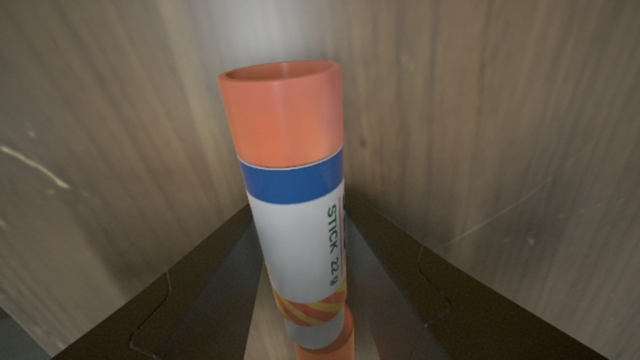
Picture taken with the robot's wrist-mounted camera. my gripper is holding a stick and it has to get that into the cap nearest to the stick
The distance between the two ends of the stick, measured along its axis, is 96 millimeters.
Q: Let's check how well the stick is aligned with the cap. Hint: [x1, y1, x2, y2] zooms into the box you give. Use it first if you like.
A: [160, 20, 500, 360]
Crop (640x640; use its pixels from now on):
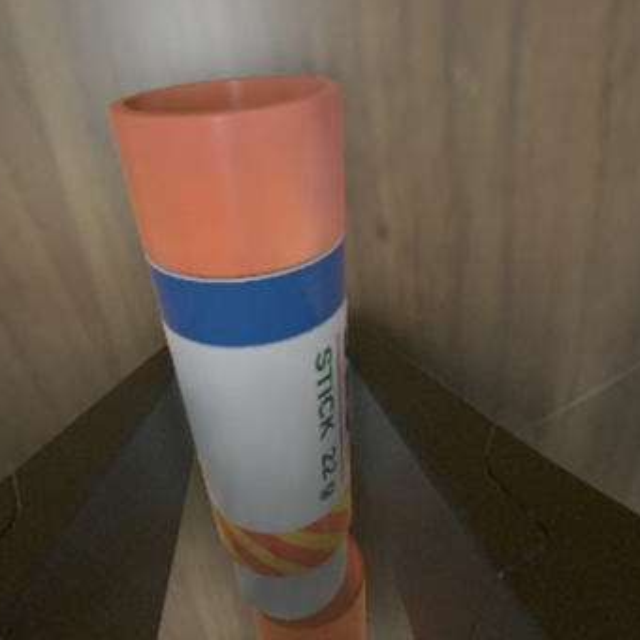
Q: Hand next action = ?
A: Swing the stick's tail end 5° away from the viewer, pivoting on its leading end. Shift the stick 2.9 mm to the right and 1.8 mm away from the viewer. Then guide it straight in.
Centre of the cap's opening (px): (305, 566)
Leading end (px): (291, 559)
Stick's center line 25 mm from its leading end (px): (281, 486)
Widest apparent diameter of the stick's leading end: 114 px
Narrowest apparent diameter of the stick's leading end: 107 px
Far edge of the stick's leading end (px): (285, 510)
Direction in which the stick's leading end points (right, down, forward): [0.07, 0.85, 0.53]
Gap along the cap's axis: 5.9 mm
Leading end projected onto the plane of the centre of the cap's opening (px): (293, 576)
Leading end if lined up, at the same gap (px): (303, 550)
